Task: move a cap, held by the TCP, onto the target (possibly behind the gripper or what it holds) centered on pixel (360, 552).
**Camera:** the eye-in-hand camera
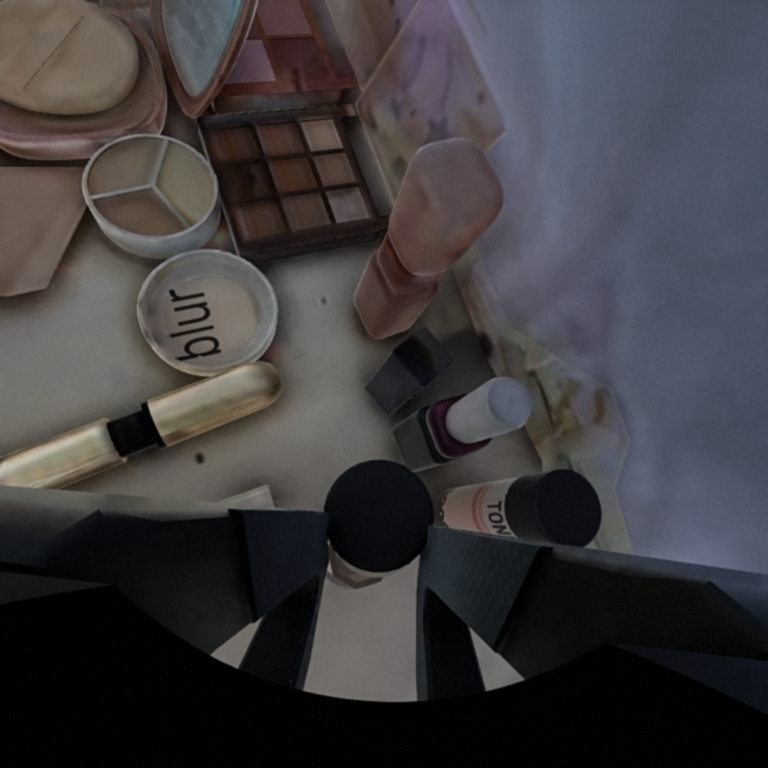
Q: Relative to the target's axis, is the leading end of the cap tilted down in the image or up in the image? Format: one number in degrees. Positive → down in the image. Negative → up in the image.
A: 9

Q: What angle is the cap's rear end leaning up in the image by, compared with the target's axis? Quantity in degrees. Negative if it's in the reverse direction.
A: 9

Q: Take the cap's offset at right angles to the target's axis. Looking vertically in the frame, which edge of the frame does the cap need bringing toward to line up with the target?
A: The bottom edge

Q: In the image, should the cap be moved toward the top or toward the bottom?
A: Bottom

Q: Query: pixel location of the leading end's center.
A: (376, 526)

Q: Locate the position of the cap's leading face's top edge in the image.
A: (376, 479)

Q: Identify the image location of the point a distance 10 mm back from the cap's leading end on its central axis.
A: (377, 518)

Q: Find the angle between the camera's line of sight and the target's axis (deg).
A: 12°

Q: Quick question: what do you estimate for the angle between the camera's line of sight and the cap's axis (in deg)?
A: 9°

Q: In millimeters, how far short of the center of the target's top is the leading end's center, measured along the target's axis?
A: Hard to tell from nearly end-on: about 2 to 14 mm. A side view would help.

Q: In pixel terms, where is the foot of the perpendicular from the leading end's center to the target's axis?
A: (370, 556)
